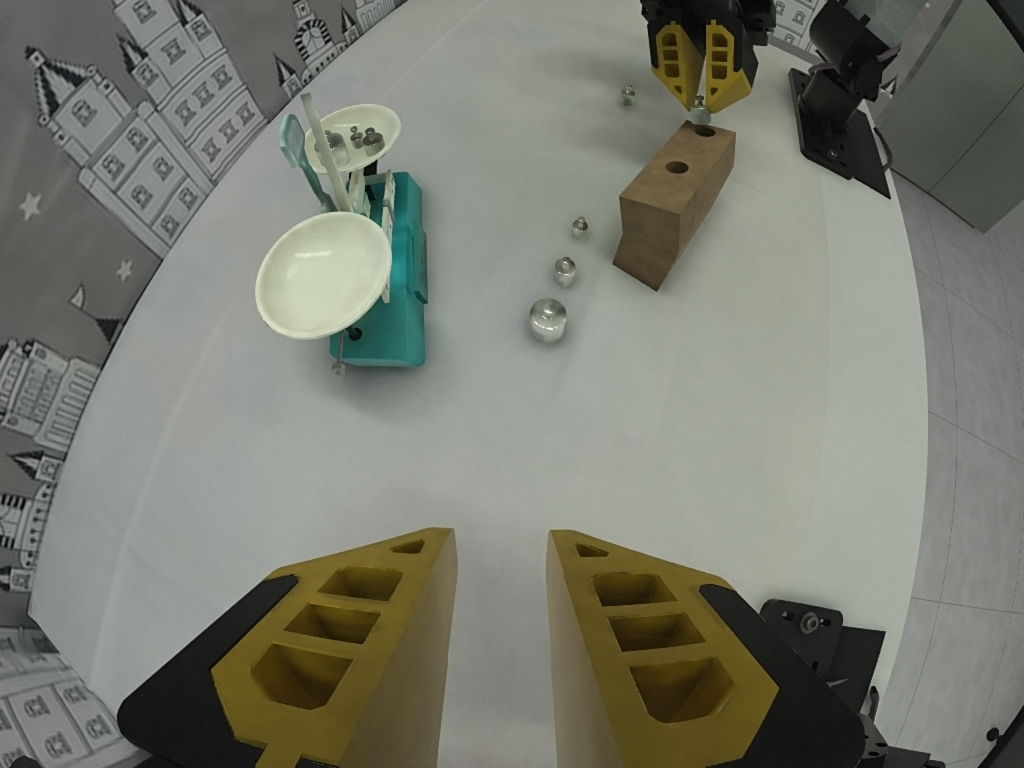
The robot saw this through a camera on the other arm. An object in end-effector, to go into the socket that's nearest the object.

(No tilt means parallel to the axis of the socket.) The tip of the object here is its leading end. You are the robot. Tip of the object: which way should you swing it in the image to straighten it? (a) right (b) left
b
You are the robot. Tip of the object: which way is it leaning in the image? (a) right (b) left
a
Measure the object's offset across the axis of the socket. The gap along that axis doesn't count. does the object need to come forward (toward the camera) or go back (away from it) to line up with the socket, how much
forward, 3 mm
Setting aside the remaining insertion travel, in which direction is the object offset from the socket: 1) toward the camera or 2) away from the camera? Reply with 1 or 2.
2
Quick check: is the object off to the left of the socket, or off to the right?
It's off to the left.
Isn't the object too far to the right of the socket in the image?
No
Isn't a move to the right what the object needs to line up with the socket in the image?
Yes
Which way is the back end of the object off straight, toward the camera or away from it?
Away from the camera, by 13.7°.
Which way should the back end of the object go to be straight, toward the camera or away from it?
Toward the camera, by 13.7°.
